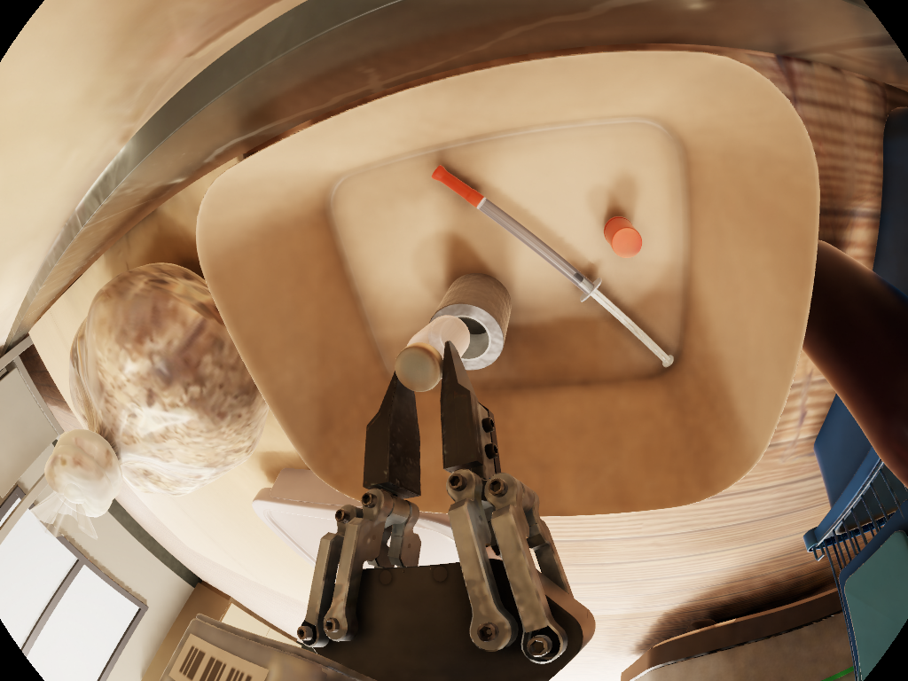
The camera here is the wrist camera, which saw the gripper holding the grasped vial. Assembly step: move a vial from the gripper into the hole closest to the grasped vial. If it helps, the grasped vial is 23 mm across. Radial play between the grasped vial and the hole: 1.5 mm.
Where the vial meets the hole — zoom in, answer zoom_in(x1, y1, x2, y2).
zoom_in(360, 270, 570, 480)
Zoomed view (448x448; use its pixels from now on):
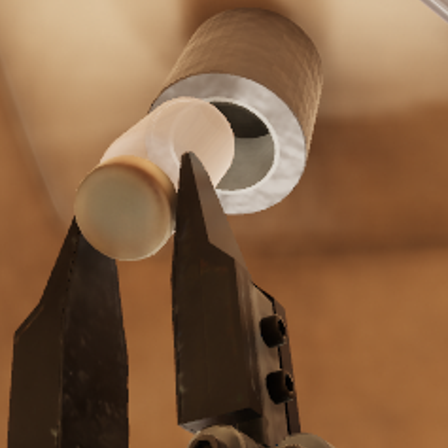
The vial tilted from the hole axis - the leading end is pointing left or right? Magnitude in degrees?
right, 6 deg
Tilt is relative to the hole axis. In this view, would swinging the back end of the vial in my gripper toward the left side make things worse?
Yes
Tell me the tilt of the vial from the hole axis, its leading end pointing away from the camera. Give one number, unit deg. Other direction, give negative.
14
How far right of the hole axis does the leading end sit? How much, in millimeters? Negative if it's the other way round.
-8.2
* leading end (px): (190, 141)
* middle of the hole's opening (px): (223, 147)
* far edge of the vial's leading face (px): (172, 179)
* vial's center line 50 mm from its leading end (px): (124, 211)
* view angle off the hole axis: 33 deg
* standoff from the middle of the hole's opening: 2.8 mm
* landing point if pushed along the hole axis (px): (193, 135)
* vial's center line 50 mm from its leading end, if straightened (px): (130, 269)
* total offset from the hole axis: 8.2 mm
